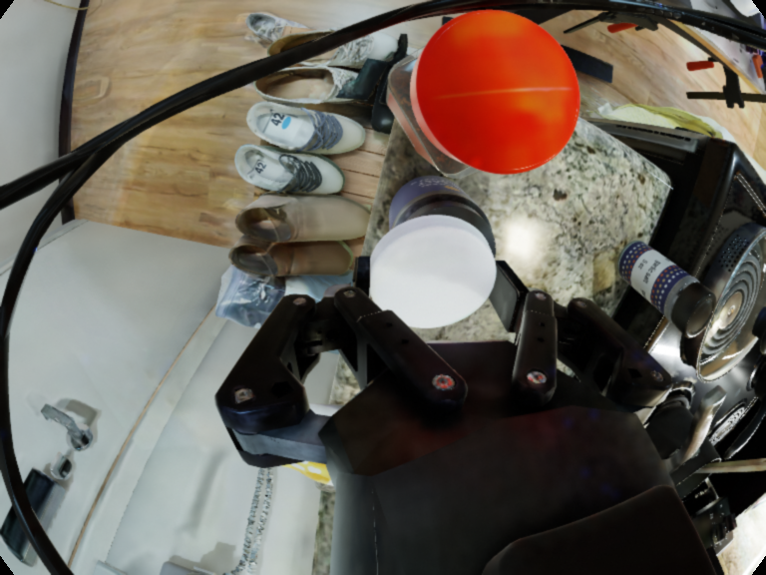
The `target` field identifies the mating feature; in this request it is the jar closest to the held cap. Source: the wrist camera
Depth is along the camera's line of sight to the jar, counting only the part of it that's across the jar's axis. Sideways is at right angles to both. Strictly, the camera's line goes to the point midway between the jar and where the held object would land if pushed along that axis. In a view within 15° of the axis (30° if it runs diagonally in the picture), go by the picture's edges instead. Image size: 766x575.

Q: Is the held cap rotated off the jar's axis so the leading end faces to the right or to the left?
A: right
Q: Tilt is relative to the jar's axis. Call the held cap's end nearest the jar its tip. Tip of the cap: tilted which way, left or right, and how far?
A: 5° to the right
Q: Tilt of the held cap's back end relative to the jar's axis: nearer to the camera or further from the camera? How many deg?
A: further, 11 deg
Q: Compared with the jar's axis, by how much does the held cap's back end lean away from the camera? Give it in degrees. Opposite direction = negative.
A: 11
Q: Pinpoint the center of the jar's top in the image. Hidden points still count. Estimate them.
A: [447, 256]
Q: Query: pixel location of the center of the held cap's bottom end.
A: [431, 270]
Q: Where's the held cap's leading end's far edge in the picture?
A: [448, 310]
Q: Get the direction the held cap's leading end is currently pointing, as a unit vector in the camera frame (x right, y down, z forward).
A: [-0.01, -0.66, 0.75]
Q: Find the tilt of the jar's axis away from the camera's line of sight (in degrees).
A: 26 deg
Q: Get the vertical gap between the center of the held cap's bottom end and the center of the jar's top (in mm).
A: 14 mm
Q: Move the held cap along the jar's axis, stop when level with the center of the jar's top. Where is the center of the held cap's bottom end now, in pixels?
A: [427, 259]
